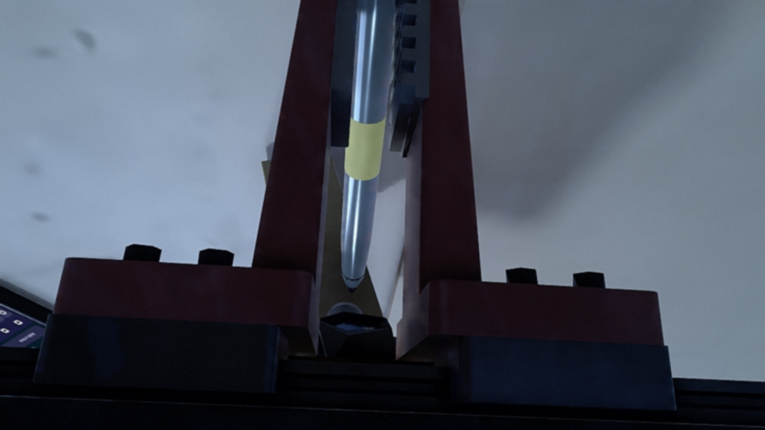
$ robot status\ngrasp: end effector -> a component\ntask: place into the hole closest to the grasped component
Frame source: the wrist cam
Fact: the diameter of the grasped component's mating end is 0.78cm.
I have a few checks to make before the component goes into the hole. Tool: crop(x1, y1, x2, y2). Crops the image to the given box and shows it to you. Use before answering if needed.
crop(280, 230, 410, 360)
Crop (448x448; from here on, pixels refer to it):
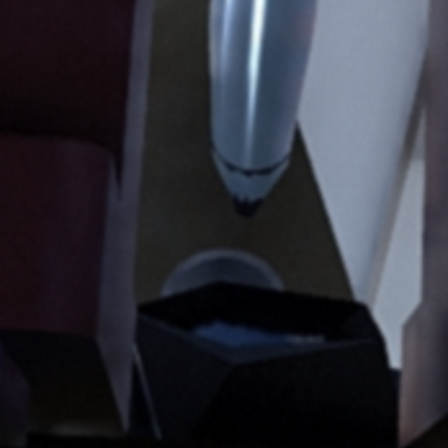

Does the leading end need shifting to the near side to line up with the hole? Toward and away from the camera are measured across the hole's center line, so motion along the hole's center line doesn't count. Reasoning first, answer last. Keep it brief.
Leading end at x=246, y=208, hole at x=222, y=300
Gap along the axis ≈ 3.0 mm
Pushed straight in, it lands at x=246, y=227
Its miss has a component of 72.5 px to the far side
Scale that way ≈ 9.16 px/mm
Offset = 72.5 / 9.16 = 7.9 mm
=> Yes

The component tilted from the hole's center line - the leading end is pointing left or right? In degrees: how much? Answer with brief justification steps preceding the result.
Leading end at x=246, y=208
20 mm back along its center line: x=258, y=67
If it were straight, that would be at x=246, y=63
The difference has a component of 12.5 px right
At about 12.0 px/mm, that's 12.5 / 12.0 = 1.0 mm
Its tail end leans asin(1.0 / 20) = 3° that way, so its leading end points left
=> Left, 3°

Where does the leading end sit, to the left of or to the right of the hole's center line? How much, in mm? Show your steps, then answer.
Leading end at x=246, y=208, hole at x=222, y=300
Gap along the axis ≈ 3.0 mm
Pushed straight in, it lands at x=246, y=227
Its miss has a component of 24.6 px right
Scale that way ≈ 11.07 px/mm
Offset = 24.6 / 11.07 = 2.2 mm
=> Right, 2.2 mm

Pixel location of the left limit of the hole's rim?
x=169, y=301

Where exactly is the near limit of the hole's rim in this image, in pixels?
x=223, y=346

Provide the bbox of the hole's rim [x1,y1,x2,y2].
[169, 257, 275, 346]

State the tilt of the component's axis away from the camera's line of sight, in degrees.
36°

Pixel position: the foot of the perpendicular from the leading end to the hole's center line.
x=222, y=281
